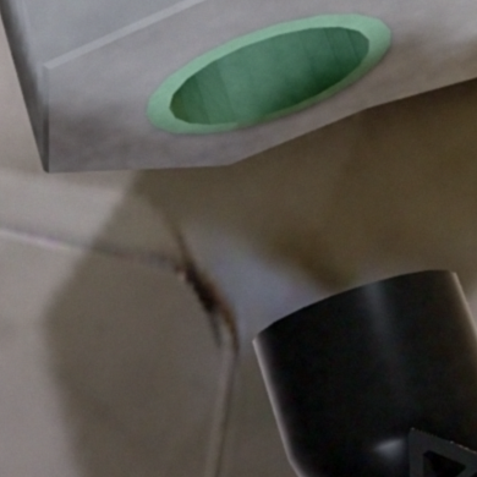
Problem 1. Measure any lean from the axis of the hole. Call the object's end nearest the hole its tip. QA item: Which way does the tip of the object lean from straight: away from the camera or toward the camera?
The tip leans 5° away from the camera.
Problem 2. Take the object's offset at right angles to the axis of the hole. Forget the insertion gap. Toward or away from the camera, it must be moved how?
Toward the camera
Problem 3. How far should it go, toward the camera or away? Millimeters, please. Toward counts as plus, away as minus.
+3.4 mm
